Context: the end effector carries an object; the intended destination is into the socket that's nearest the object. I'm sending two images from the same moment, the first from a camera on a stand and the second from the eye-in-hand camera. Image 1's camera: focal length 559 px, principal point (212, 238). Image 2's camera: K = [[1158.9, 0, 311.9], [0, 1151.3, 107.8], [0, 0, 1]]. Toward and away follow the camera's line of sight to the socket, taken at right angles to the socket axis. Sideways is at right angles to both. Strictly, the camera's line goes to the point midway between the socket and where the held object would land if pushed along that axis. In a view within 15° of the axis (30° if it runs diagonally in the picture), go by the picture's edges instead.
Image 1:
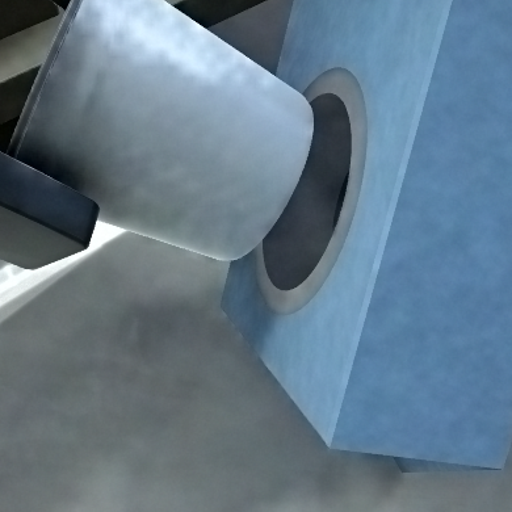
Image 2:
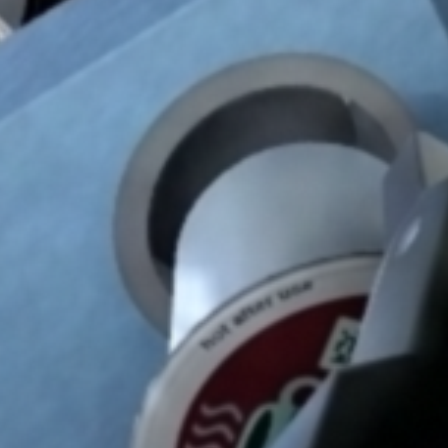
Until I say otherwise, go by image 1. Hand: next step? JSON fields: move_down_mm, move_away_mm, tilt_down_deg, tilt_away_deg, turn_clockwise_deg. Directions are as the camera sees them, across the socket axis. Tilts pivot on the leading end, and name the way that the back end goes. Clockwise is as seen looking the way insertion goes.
{"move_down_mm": 0.6, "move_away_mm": -3.2, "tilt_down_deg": 12, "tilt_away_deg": 3, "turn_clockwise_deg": 0}
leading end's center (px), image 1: (262, 180)
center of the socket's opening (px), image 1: (300, 192)
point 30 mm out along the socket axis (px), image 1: (152, 157)
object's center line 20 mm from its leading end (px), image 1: (173, 136)
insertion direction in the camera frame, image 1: [0.95, 0.20, 0.23]
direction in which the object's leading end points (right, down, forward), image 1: [0.87, 0.38, 0.30]
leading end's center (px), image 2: (304, 253)
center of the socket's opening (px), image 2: (280, 214)
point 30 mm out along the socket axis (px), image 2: (362, 312)
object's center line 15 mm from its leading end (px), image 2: (321, 311)
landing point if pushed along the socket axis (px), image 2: (287, 232)
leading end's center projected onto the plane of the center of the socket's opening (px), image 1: (295, 188)
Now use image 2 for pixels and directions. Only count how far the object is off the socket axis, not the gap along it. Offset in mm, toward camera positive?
-3.1 mm
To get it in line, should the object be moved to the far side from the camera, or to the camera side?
To the camera side, 3.1 mm.
